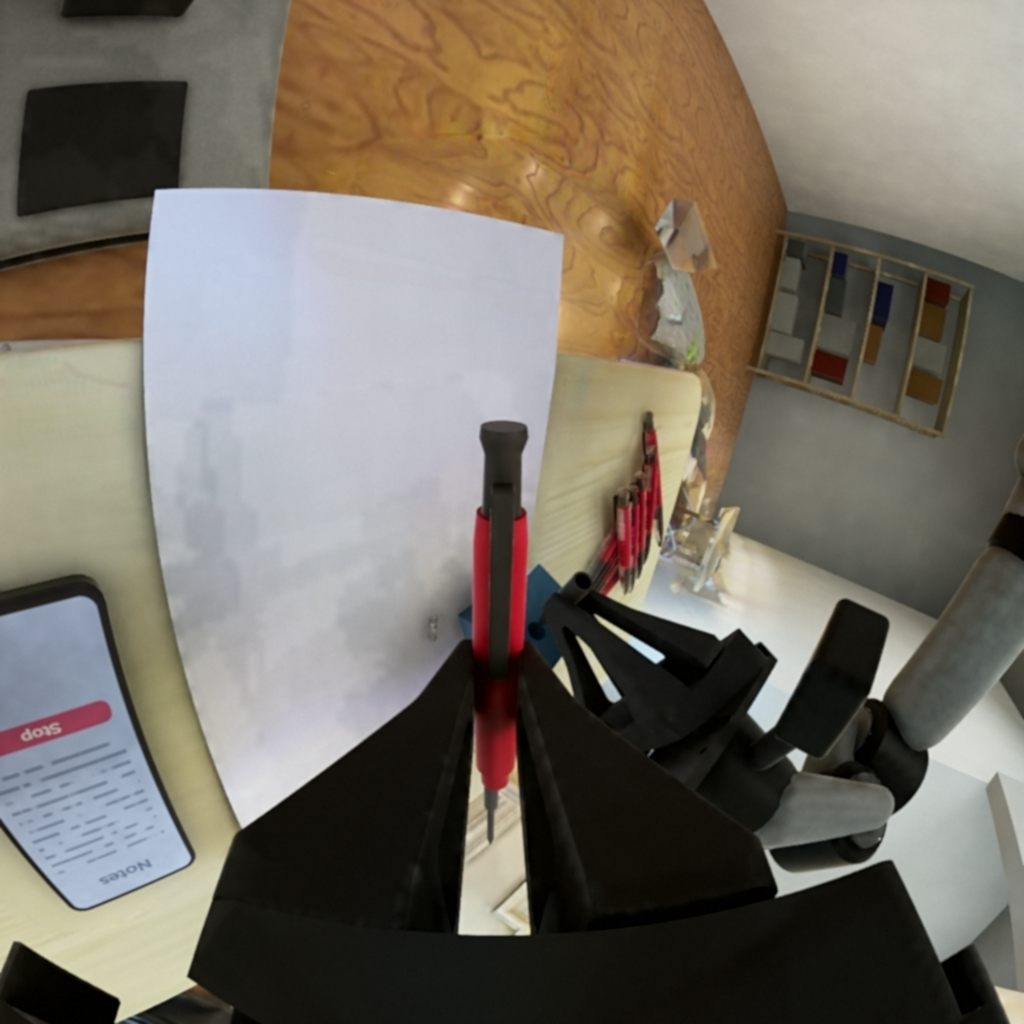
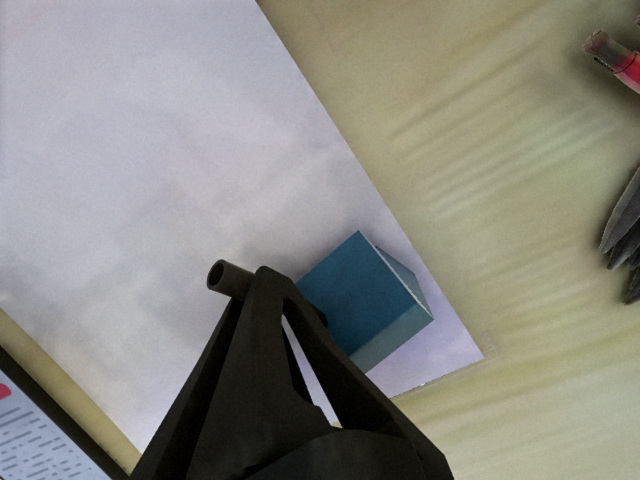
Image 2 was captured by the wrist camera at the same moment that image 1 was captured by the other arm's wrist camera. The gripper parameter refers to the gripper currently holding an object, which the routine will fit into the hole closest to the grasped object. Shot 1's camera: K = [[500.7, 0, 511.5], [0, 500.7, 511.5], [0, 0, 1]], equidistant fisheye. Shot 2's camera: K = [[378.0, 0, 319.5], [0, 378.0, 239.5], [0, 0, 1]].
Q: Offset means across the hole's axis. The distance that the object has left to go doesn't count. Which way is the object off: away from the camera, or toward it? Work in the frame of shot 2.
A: toward

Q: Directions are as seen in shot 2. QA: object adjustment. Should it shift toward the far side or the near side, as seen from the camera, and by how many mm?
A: Far side, 1 mm

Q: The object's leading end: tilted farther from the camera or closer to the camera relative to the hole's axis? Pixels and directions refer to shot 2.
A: closer

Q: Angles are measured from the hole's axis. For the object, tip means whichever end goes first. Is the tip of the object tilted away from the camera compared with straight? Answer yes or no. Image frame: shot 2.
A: no

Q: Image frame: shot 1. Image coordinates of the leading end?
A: (539, 624)

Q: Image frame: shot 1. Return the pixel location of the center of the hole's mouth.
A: (536, 630)

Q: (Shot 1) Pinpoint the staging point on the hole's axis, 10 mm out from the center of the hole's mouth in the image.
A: (547, 623)

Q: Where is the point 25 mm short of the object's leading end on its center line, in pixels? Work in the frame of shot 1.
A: (558, 605)

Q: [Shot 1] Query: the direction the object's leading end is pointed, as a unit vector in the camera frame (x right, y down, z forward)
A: [-0.33, 0.56, 0.76]

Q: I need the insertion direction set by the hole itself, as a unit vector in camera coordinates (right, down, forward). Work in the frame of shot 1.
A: [-0.52, 0.54, 0.66]

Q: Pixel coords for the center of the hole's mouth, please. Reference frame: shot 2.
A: (315, 324)

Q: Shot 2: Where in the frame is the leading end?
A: (322, 316)

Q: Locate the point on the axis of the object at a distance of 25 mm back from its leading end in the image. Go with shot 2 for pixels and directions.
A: (277, 298)

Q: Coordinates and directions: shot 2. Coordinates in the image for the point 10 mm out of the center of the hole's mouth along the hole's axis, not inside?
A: (303, 318)

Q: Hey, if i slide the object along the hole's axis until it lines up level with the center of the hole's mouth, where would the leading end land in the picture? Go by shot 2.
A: (322, 317)

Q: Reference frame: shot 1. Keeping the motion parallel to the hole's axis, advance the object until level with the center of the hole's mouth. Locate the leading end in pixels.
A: (539, 625)

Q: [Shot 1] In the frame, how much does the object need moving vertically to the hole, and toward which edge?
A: 2 mm, toward the bottom edge

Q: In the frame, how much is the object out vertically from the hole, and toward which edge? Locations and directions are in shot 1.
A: 2 mm, toward the top edge
